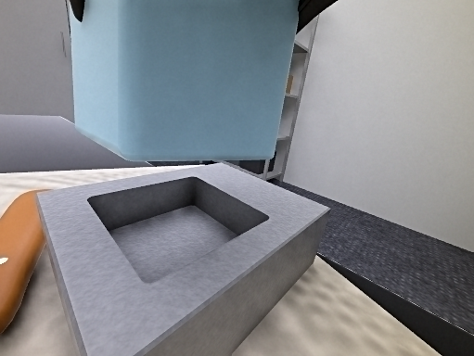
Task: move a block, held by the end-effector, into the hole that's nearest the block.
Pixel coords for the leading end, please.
(175, 146)
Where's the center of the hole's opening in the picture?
(180, 207)
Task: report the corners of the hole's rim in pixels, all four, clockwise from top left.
(85, 197), (194, 175), (271, 217), (146, 287)
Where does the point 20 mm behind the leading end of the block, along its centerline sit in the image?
(180, 81)
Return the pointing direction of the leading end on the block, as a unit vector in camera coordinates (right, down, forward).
[-0.14, 0.96, 0.23]
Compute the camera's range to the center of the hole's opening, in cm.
8.2 cm
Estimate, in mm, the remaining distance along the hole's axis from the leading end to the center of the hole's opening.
24.4 mm
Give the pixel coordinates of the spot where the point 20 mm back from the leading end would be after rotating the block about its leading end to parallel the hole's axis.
(177, 80)
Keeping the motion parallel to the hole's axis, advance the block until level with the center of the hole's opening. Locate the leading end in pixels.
(174, 211)
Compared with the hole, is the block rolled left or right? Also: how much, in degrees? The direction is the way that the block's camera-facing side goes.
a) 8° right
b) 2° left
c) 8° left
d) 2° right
b
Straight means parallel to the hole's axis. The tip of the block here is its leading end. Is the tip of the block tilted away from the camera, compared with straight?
No
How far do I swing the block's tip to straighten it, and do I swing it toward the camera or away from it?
7°, away from the camera
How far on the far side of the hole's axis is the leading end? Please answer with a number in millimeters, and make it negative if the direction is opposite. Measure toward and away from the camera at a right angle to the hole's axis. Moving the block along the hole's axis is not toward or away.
-2.4
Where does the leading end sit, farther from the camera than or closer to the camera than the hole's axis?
Closer
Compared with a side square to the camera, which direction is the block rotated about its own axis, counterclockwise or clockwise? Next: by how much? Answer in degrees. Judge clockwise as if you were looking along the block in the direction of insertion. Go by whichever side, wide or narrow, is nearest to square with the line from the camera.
29° counterclockwise
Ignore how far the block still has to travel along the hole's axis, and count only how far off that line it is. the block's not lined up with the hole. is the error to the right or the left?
to the left
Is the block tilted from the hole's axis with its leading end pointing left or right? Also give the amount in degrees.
2° left
